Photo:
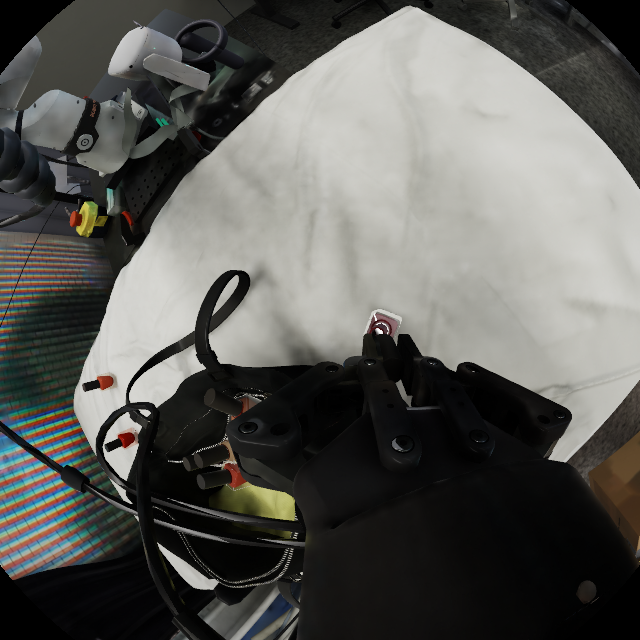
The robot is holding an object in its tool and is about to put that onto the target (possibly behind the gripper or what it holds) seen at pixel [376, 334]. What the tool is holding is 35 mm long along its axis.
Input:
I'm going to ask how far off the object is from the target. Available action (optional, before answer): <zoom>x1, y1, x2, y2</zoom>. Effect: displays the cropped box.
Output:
<zoom>340, 290, 440, 390</zoom>
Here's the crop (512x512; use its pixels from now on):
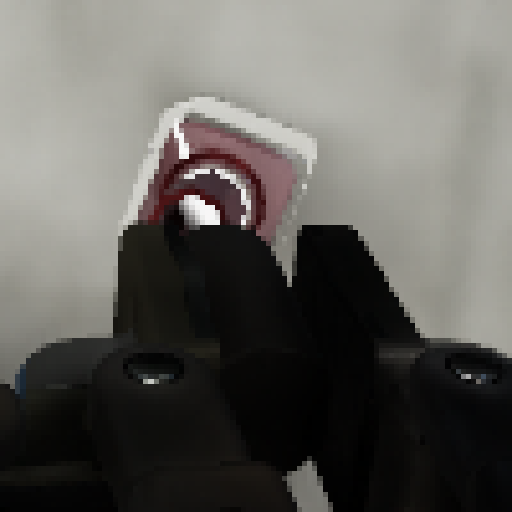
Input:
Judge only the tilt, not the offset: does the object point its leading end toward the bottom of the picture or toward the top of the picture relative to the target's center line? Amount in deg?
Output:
up, 15°
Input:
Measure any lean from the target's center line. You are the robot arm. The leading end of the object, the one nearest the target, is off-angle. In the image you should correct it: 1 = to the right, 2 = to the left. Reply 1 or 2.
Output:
1
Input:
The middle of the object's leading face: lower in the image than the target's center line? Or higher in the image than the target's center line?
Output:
lower
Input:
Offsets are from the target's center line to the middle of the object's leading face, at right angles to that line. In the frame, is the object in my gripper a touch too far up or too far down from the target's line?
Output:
down
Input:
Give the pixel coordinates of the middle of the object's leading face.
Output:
(216, 281)
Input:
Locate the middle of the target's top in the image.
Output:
(189, 229)
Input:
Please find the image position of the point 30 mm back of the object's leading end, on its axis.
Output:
(255, 397)
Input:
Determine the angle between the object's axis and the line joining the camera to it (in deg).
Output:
27°
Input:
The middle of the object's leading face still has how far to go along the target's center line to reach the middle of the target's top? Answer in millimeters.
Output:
Unclear when looking along the axis: probably 22 to 44 mm. A side view would help.
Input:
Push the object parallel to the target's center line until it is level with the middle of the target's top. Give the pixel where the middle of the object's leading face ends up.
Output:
(233, 253)
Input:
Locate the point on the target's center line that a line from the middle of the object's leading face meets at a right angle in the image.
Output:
(165, 254)
